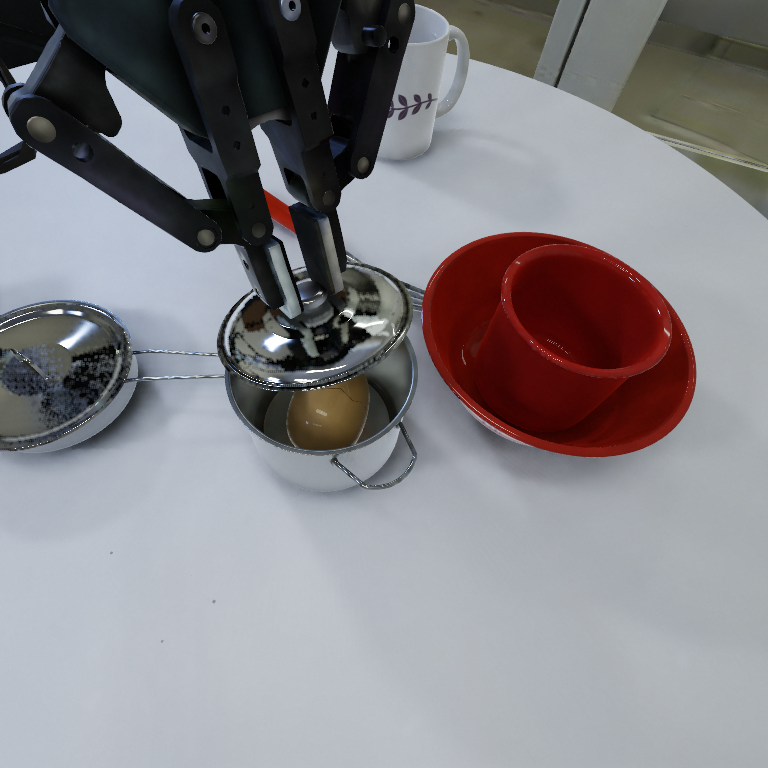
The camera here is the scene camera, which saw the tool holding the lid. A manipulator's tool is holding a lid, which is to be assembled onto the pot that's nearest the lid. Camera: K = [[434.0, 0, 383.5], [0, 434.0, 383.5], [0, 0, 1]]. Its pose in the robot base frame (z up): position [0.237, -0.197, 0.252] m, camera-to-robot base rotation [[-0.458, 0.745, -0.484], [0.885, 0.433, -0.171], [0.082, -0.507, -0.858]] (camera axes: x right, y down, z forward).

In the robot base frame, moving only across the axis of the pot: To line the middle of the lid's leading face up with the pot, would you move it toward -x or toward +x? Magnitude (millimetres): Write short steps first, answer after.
Move to the right ≈ 2.6 mm, along [-0.58, 0.82, 0.00]
Move further from the camera ≈ -15.8 mm, along [-0.82, -0.58, 0.00]
x: 2.6 × -0.58 + -15.8 × -0.82 = 11.4 mm
Answer: 11.4 mm +x
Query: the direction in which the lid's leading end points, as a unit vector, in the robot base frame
[0.09, 0.28, -0.96]
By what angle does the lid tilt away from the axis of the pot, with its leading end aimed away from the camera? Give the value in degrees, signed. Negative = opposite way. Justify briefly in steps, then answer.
Leading end at (314, 317)
10 mm back along its center line: (309, 300)
If it were straight, that would be at (313, 303)
The difference has a component of 3.8 px further from the camera
At about 1.66 px/mm, that's 3.8 / 1.66 = 2.3 mm
Its top leans asin(2.3 / 10) = 13° that way, so its leading end points nearer to the camera
Answer: -13
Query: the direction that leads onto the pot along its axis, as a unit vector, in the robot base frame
[0.00, 0.00, -1.00]
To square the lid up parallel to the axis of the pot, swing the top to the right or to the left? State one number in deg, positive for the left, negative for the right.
-10
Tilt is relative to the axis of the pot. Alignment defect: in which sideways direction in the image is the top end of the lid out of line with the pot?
Left
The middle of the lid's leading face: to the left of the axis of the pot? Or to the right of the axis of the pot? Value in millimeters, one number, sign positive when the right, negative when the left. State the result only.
-2.6
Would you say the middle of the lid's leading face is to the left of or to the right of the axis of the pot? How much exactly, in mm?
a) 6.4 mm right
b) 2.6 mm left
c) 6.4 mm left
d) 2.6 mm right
b
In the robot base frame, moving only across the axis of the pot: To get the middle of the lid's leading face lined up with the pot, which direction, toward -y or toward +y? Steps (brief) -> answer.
Move to the right ≈ 2.6 mm, along [-0.58, 0.82, 0.00]
Move further from the camera ≈ -15.8 mm, along [-0.82, -0.58, 0.00]
y: 2.6 × 0.82 + -15.8 × -0.58 = 11.3 mm
Answer: +y
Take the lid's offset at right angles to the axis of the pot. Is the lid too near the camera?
No
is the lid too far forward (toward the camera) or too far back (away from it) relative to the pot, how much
too far back, 15.8 mm
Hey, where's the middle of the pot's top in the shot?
(323, 365)
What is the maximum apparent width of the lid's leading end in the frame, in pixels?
200
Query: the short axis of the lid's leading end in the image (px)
122
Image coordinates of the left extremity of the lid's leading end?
(217, 336)
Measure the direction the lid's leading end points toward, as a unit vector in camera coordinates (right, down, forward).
[0.13, 0.67, 0.73]
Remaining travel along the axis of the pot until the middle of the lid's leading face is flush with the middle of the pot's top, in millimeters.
18.5 mm
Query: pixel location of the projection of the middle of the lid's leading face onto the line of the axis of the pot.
(322, 343)
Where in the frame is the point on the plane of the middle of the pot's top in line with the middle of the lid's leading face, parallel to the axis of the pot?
(316, 340)
